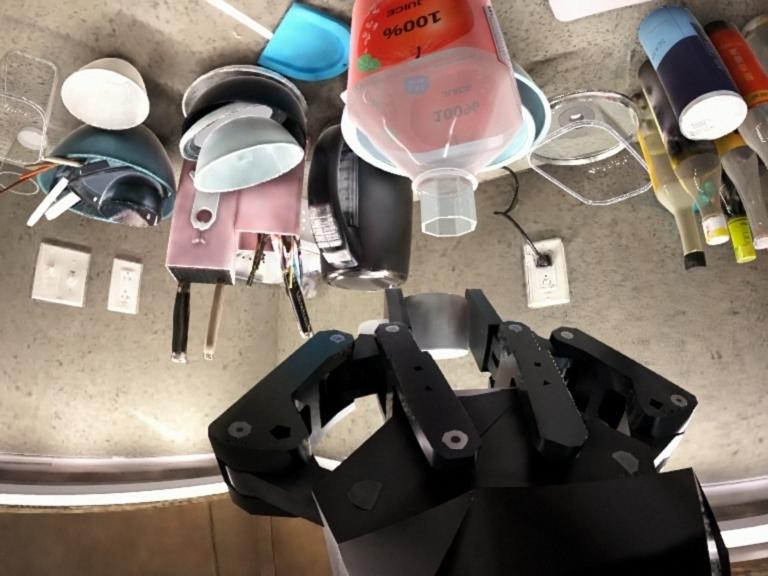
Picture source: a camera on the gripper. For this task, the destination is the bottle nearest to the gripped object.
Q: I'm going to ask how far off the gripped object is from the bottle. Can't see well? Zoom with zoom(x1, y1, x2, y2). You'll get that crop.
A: zoom(330, 150, 530, 350)
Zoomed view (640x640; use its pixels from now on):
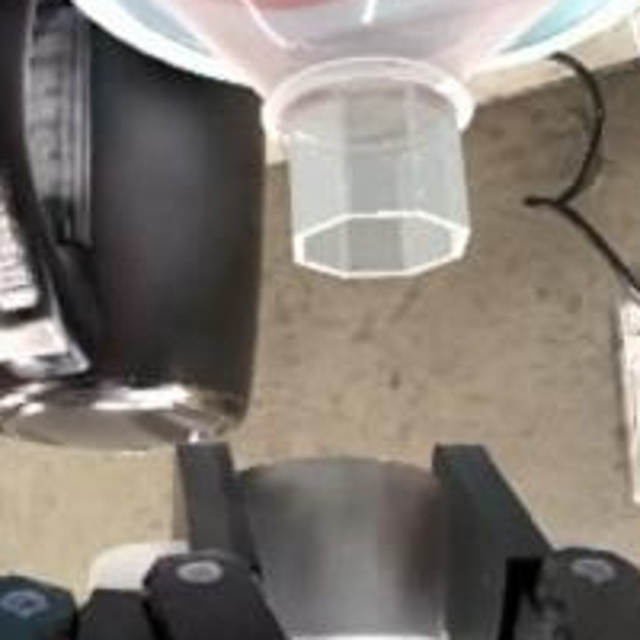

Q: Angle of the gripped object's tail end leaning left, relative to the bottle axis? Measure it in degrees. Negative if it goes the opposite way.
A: -0.7

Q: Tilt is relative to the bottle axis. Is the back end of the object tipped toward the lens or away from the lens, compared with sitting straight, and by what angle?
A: Toward the lens, 5.2°

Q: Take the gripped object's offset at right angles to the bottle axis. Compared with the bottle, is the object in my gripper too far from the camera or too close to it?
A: It's too far from the camera.

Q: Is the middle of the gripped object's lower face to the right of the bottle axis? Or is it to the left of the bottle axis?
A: left

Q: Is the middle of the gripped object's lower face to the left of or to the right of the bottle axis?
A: left
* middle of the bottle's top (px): (379, 247)
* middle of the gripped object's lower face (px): (324, 488)
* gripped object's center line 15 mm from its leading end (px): (328, 593)
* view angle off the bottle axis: 68.5 deg
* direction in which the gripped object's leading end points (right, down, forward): [0.00, -0.95, 0.31]
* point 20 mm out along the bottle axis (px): (387, 379)
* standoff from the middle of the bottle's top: 34.8 mm
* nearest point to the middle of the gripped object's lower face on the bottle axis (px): (392, 483)
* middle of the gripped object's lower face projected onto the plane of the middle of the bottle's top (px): (315, 256)
